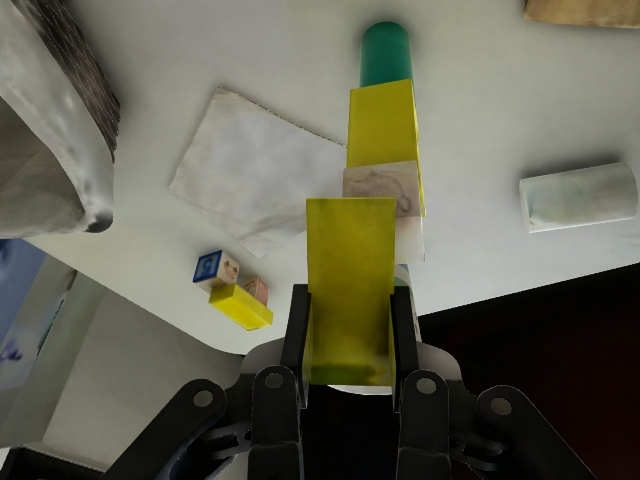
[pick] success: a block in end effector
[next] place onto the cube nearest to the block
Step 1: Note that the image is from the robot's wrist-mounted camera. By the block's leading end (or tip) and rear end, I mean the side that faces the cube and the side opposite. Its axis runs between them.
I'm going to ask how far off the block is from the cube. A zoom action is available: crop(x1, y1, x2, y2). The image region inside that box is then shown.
crop(220, 150, 440, 370)
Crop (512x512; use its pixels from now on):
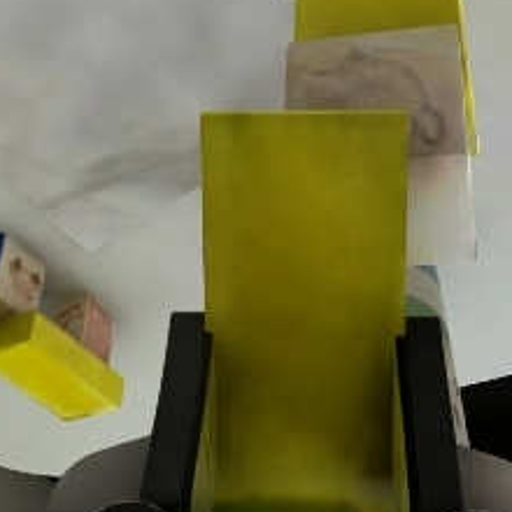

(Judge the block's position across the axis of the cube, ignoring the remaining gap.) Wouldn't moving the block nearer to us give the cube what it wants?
Yes

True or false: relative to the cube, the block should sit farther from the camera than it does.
False

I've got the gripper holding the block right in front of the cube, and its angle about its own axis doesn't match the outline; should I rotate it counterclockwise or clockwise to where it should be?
Rotate it 9° counterclockwise.

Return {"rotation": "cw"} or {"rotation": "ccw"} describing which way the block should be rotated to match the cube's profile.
{"rotation": "ccw"}

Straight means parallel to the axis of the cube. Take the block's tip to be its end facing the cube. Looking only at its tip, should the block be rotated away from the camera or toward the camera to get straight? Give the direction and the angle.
Toward the camera, 14°

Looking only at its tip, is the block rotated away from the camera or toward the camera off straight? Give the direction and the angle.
Away from the camera, 14°

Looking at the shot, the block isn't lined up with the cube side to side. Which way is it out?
Left

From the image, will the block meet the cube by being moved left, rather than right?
No
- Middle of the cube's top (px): (382, 218)
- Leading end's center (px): (305, 273)
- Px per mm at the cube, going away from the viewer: 3.8
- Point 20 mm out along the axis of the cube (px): (384, 324)
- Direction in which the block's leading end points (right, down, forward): [0.07, -0.61, 0.79]
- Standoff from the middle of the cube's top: 9.8 mm
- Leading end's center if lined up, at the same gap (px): (383, 268)
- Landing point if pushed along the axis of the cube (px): (307, 223)
